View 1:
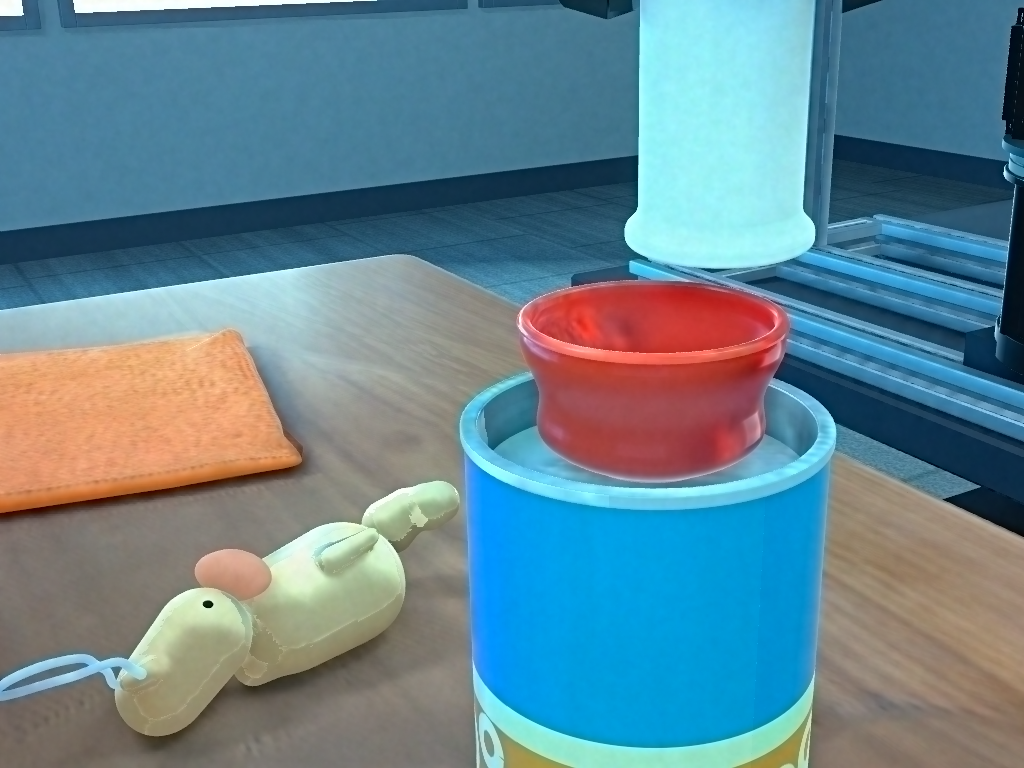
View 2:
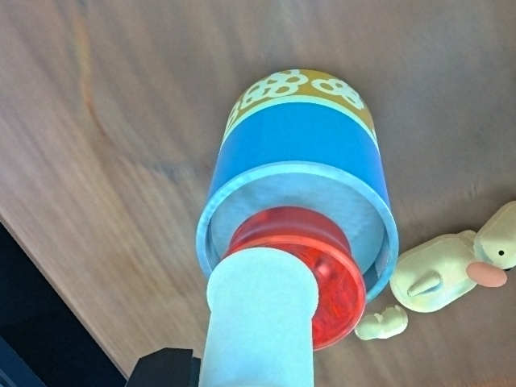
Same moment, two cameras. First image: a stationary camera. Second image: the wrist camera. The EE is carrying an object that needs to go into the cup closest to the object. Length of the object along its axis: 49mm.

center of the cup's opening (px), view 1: (651, 313)
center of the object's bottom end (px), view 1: (718, 239)
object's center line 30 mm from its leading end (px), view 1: (724, 42)
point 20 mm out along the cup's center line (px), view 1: (653, 200)
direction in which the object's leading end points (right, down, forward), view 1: [0.04, 0.91, 0.41]
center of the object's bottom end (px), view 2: (262, 292)
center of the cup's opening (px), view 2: (287, 300)
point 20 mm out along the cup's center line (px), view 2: (285, 350)
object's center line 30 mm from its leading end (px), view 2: (257, 377)
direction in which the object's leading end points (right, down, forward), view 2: [0.05, -0.48, 0.88]
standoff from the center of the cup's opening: 17 mm
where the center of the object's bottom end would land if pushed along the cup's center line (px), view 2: (266, 252)
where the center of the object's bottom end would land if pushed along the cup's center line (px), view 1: (714, 343)
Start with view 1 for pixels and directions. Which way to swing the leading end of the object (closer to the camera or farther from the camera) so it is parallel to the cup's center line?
closer
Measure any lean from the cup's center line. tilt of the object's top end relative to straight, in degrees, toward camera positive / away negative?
+4°
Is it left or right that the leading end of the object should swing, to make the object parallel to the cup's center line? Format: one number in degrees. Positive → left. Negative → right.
0
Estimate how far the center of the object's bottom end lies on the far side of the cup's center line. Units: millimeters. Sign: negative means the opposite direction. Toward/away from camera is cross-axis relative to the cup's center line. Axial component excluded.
-16
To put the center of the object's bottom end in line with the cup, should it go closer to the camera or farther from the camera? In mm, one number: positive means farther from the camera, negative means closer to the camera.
16
